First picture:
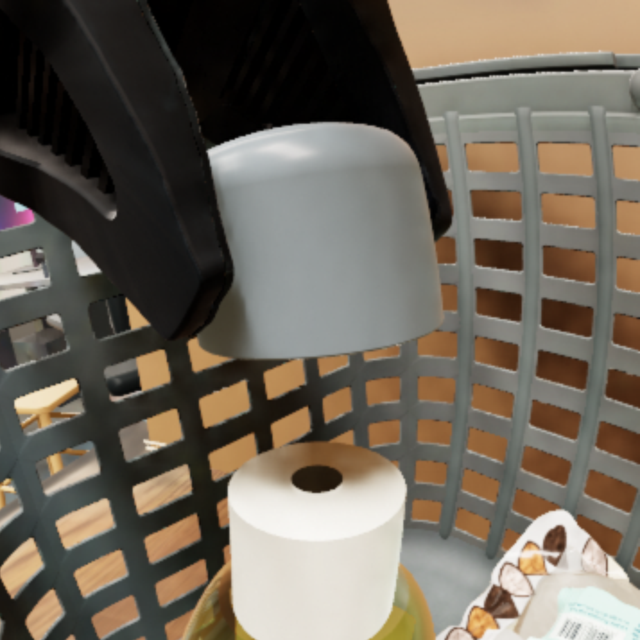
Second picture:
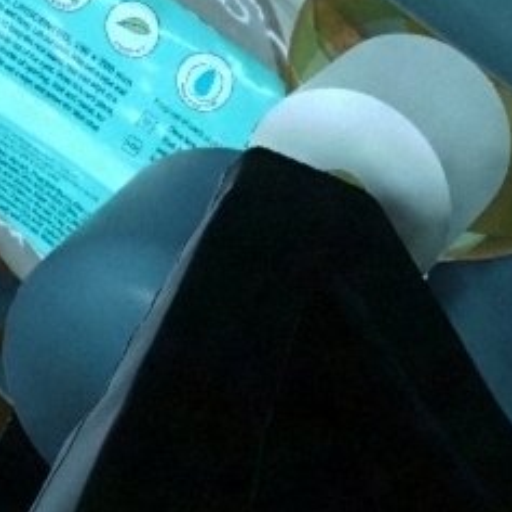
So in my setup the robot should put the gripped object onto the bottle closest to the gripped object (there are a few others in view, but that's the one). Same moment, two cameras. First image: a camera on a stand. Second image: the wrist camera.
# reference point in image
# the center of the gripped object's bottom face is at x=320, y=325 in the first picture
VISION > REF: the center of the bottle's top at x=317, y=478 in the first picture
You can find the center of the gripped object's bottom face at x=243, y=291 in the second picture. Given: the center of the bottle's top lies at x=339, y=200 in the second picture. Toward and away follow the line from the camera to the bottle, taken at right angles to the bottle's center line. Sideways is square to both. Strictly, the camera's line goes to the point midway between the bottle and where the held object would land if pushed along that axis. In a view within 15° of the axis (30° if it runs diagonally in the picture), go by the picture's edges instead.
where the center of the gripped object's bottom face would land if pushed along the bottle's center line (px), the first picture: x=325, y=474
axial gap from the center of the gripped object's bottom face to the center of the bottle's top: 22.8 mm
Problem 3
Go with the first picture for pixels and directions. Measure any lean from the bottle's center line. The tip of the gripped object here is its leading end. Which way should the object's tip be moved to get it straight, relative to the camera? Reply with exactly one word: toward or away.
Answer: away
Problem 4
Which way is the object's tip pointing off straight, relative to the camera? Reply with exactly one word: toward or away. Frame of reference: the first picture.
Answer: toward
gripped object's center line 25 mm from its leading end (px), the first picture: x=285, y=140
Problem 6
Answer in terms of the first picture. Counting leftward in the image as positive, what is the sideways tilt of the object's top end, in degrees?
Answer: 3°
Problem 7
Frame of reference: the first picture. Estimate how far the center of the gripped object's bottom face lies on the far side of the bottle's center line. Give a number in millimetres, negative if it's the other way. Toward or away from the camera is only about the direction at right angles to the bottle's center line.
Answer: 1.2
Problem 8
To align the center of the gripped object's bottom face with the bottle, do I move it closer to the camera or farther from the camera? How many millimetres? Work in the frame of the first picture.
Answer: closer, 1.2 mm
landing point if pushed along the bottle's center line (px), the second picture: x=331, y=208
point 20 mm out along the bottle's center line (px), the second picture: x=263, y=270
